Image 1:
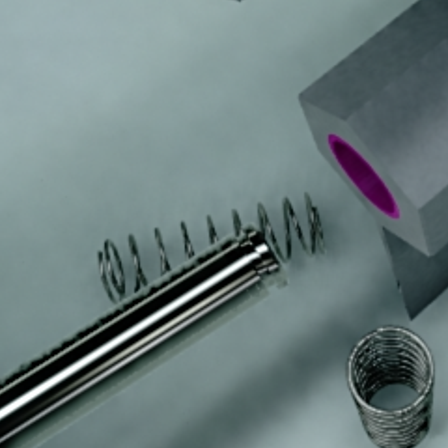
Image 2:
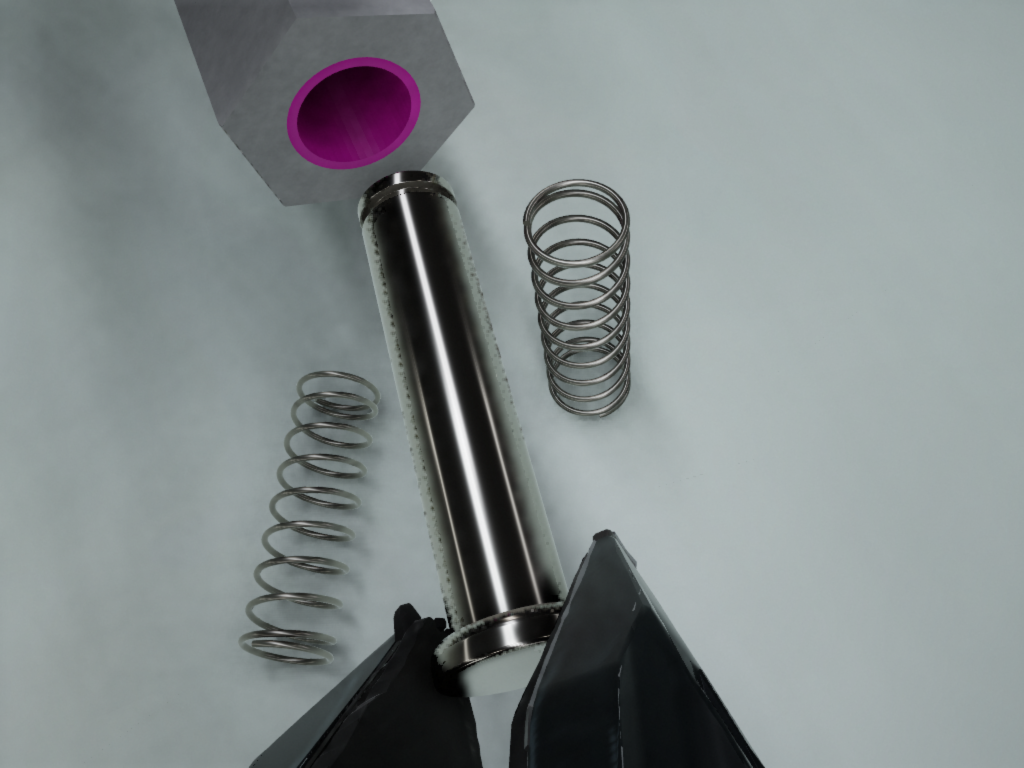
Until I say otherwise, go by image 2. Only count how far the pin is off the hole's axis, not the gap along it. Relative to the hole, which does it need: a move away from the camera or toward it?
away

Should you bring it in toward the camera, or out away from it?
Out away from it

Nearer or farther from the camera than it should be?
nearer

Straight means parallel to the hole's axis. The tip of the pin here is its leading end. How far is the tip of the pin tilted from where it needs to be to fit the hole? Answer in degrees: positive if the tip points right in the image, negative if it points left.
+8.7°
